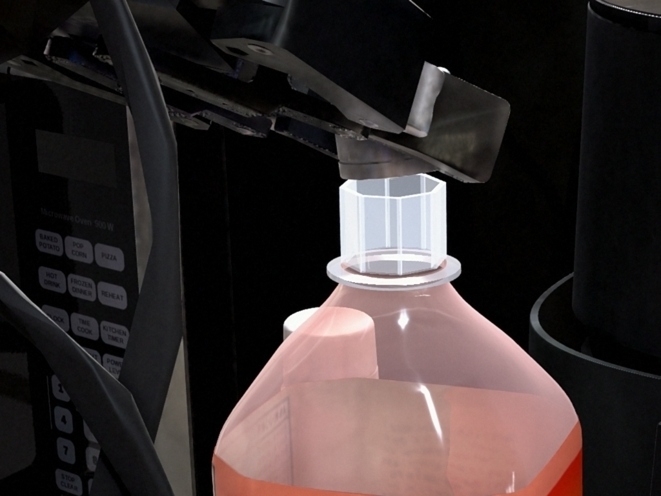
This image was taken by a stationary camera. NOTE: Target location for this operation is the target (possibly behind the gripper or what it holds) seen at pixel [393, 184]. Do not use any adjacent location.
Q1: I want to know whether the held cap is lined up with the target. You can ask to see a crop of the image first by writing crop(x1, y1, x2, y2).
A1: crop(320, 70, 550, 300)
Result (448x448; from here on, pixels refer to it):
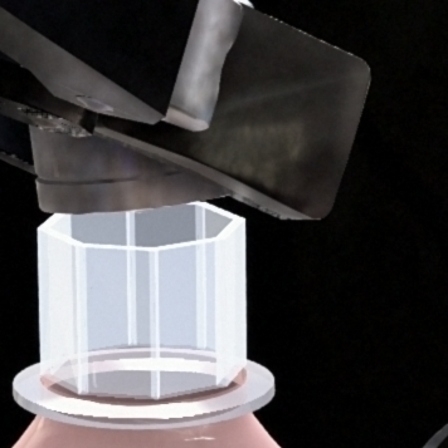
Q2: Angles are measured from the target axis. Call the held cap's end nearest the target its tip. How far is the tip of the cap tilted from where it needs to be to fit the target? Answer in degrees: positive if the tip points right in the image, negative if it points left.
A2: +8°
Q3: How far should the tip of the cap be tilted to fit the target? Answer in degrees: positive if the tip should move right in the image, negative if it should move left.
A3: -8°
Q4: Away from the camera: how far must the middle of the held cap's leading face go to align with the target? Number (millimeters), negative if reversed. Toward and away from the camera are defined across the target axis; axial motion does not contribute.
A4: -3.0
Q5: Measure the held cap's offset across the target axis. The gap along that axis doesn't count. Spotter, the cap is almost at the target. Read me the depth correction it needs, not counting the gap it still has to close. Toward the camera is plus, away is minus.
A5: +3.0 mm
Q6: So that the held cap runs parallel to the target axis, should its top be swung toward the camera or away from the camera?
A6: Toward
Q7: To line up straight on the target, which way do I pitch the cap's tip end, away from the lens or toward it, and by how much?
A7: Away from the lens, 7°
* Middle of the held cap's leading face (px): (163,193)
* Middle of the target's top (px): (143,222)
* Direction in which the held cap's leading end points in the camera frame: [0.17, 0.97, 0.16]
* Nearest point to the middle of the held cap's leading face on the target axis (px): (142,200)
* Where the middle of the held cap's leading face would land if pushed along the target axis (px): (164,216)
